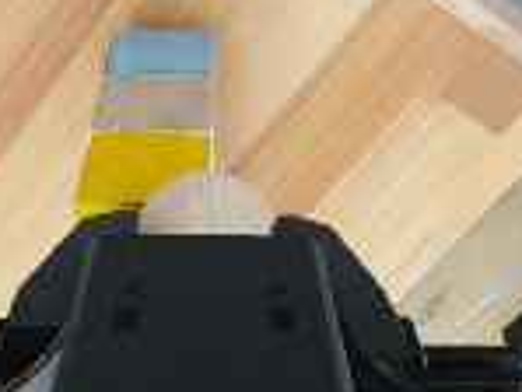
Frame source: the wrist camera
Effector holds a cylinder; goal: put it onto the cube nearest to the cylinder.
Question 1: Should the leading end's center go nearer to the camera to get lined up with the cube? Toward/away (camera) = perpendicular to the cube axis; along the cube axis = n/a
no
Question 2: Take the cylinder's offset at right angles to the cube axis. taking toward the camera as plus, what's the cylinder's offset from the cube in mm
+11.9 mm
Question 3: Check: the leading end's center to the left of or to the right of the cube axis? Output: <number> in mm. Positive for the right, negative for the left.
13.4
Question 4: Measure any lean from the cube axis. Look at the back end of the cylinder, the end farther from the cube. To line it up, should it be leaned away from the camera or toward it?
Away
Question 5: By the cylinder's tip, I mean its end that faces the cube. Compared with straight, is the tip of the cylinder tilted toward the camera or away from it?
The tip is tilted 11° away from the camera.
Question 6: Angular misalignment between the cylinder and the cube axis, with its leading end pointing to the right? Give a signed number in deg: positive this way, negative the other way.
0
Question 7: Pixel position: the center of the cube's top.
(140, 257)
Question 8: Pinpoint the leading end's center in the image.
(206, 235)
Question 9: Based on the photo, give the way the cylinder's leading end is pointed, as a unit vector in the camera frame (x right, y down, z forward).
[-0.05, -0.25, 0.97]
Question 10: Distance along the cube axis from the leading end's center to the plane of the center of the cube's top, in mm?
6.4 mm
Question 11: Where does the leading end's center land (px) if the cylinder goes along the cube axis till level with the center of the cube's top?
(207, 216)
